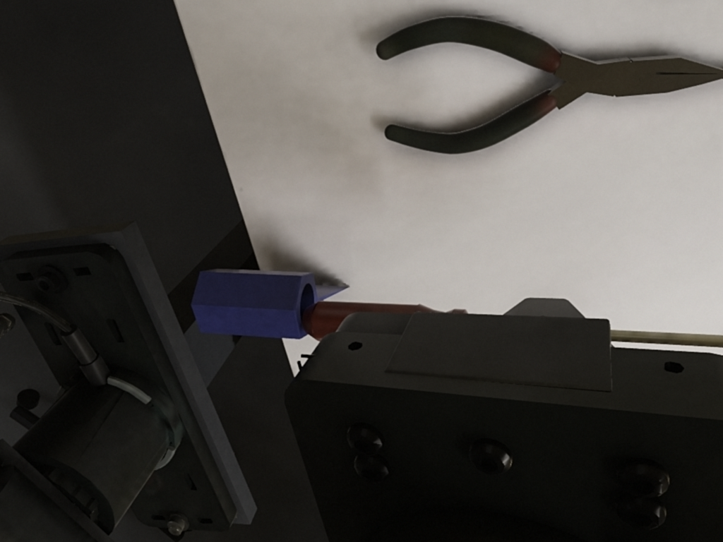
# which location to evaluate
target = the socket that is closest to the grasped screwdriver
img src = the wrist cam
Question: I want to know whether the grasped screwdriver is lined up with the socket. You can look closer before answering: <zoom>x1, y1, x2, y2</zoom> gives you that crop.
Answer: <zoom>260, 260, 400, 400</zoom>
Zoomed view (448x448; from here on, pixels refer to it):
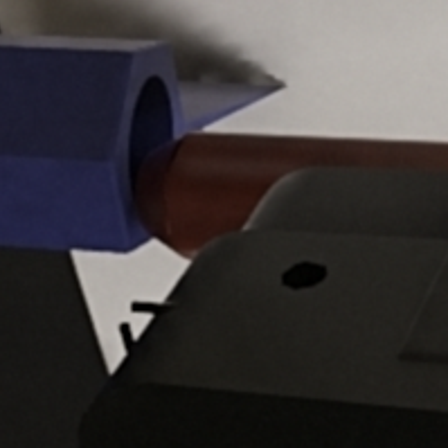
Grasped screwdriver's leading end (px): (149, 191)
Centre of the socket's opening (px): (151, 145)
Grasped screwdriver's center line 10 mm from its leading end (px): (226, 195)
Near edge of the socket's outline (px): (128, 142)
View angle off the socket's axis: 71.6°
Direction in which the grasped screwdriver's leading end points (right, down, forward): [-0.92, -0.01, 0.40]
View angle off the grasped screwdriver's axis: 60.9°
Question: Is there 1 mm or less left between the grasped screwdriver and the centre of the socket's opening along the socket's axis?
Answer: Yes
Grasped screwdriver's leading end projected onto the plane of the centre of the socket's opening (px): (141, 191)
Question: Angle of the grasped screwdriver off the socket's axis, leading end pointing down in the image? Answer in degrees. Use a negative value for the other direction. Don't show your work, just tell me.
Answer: +0.6
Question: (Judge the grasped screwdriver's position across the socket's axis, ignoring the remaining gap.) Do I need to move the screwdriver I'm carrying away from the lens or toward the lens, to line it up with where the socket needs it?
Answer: I need to move it away from the lens.
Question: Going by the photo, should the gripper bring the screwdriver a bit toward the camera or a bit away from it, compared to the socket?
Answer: A bit away from the camera, 3 mm.
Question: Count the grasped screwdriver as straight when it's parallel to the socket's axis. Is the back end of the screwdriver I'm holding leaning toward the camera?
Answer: Yes.
